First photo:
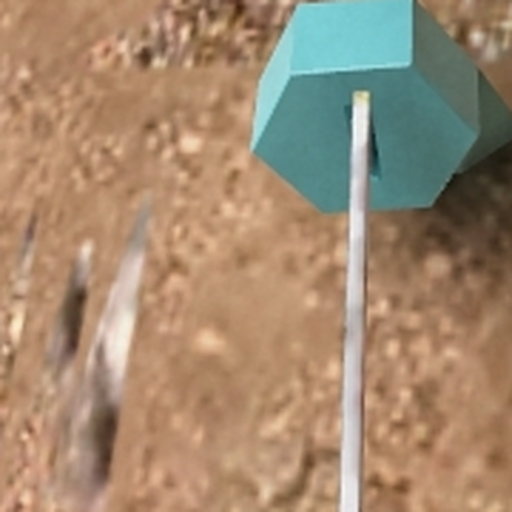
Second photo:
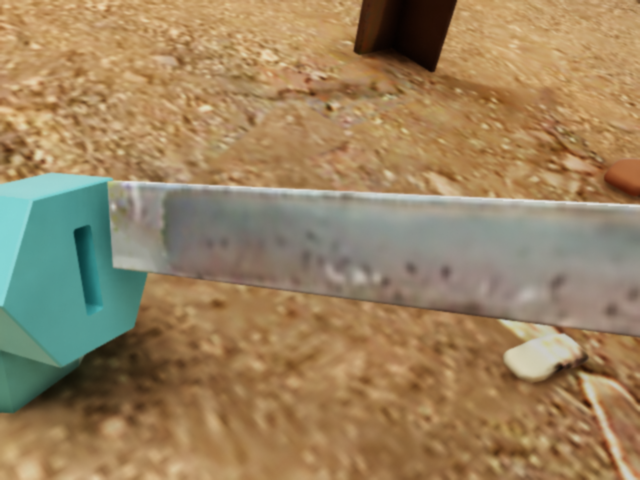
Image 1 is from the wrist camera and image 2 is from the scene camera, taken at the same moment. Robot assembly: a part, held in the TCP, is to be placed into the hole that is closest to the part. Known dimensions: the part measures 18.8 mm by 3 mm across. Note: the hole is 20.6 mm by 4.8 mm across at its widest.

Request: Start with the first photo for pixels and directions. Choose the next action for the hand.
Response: Roll the part 7 degrees anticlockwise, as seen from its tail end. Shift the part 11.4 mm away from the viewer. Then guide it straight in.
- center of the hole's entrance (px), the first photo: [363, 143]
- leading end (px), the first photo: [361, 130]
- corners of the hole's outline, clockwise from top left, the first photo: [343, 105], [369, 103], [382, 180], [358, 182]
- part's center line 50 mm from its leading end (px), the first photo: [356, 342]
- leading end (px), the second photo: [114, 224]
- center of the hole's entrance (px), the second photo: [88, 270]
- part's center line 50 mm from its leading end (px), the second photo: [320, 243]
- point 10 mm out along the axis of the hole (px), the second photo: [121, 276]
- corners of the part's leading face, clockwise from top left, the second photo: [106, 181], [116, 180], [121, 265], [111, 268]
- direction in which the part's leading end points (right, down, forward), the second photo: [-0.89, -0.08, 0.45]
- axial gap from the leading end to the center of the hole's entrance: 8.5 mm
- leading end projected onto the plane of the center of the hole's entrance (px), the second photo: [86, 220]
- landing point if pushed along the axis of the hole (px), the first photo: [363, 99]
